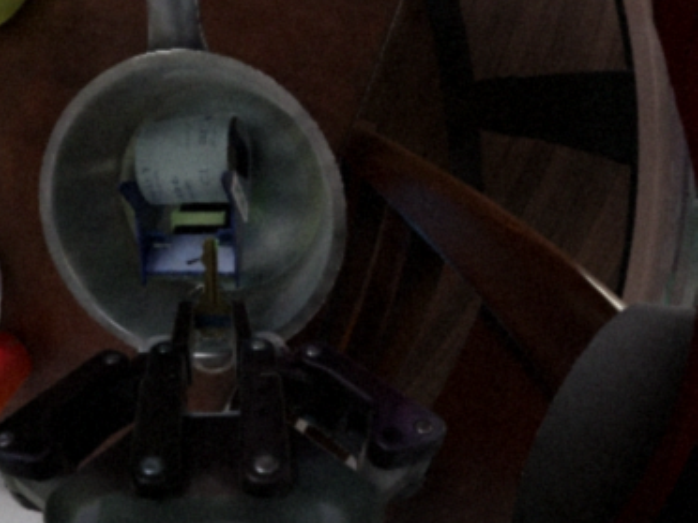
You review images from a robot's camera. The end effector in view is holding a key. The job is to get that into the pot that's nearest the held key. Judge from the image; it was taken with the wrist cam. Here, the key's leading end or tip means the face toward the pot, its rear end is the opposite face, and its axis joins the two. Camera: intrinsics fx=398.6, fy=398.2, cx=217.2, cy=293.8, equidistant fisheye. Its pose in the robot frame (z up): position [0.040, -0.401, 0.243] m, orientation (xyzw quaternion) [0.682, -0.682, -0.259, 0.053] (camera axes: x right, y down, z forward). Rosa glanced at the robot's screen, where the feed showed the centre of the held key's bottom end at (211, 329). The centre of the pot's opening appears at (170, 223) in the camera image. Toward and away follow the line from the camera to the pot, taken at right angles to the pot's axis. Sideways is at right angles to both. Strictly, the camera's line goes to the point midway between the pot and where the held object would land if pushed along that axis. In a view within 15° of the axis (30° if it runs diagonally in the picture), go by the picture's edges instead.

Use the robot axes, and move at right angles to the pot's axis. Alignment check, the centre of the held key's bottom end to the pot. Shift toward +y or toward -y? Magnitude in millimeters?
+y, 17.7 mm
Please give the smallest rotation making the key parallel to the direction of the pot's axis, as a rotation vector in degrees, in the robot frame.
[-17, 0, 0]
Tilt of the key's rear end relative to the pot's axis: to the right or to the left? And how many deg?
right, 13°
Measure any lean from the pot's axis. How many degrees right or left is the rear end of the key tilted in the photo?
13° right.
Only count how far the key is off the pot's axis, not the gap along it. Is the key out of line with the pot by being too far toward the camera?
No
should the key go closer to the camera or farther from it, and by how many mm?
closer to the camera, 25.1 mm
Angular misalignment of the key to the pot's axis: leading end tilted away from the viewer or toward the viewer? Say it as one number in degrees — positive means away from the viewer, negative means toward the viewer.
12
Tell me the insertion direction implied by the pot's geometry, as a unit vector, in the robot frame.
[0.00, 0.00, -1.00]
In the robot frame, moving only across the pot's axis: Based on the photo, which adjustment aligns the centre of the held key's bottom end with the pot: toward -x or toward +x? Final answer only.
+x
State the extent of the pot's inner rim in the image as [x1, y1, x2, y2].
[43, 57, 337, 360]
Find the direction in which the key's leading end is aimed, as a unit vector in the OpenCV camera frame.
[-0.01, -0.43, 0.90]
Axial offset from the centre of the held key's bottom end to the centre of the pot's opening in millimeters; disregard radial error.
6.5 mm
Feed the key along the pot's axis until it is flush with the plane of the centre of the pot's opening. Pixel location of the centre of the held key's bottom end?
(215, 322)
